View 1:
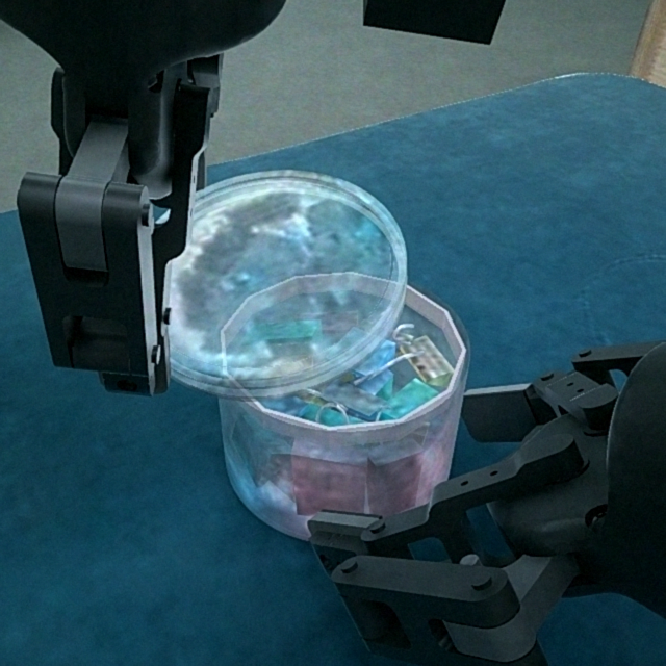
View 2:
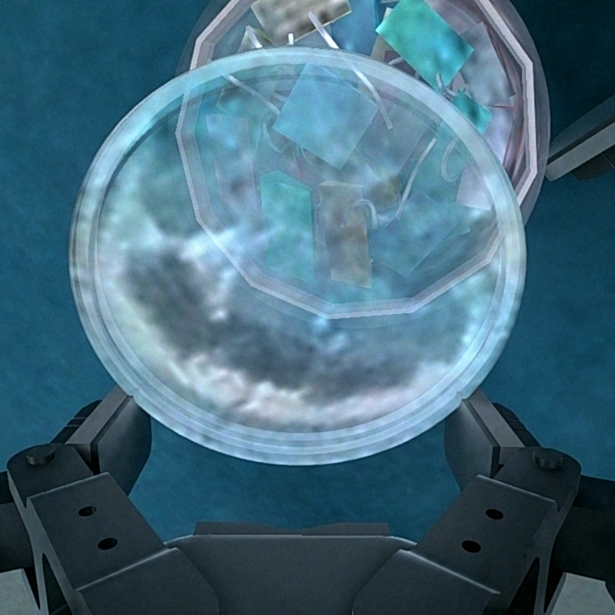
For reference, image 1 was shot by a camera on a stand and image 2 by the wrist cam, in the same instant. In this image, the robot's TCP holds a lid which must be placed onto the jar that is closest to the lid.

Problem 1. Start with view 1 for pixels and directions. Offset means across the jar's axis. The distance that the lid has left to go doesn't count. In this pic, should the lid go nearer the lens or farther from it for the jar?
Nearer
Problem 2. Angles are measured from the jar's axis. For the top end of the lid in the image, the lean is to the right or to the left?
left
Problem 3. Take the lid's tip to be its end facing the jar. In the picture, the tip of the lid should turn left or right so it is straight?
left
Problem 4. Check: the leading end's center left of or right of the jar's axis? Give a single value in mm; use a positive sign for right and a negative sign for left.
-27
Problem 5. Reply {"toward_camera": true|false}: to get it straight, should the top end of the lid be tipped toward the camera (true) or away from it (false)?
{"toward_camera": false}
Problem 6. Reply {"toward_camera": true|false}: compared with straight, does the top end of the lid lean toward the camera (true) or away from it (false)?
{"toward_camera": true}
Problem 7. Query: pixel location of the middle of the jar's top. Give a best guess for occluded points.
x=342, y=340
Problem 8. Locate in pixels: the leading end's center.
x=269, y=285
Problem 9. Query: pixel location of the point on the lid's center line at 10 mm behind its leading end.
x=265, y=266
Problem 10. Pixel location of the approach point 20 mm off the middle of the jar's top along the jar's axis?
x=343, y=297
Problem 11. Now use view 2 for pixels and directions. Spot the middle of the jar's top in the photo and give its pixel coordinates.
x=344, y=151
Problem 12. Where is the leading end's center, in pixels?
x=298, y=274
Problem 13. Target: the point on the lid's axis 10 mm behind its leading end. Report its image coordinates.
x=297, y=292
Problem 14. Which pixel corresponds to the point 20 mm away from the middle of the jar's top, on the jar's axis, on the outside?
x=328, y=160
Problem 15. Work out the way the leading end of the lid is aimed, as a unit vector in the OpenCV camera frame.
[0.01, -0.47, 0.88]
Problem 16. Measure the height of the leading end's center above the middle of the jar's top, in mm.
20
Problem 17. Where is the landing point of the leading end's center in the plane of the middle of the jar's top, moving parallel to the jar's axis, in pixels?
x=317, y=252
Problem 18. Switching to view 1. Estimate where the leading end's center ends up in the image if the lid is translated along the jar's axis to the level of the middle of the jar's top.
x=271, y=327
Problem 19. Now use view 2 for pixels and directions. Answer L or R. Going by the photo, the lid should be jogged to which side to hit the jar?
R
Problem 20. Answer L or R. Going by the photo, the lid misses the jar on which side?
L
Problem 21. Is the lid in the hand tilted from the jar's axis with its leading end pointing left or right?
Left
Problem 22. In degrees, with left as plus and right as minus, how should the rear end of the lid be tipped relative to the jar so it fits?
+14°
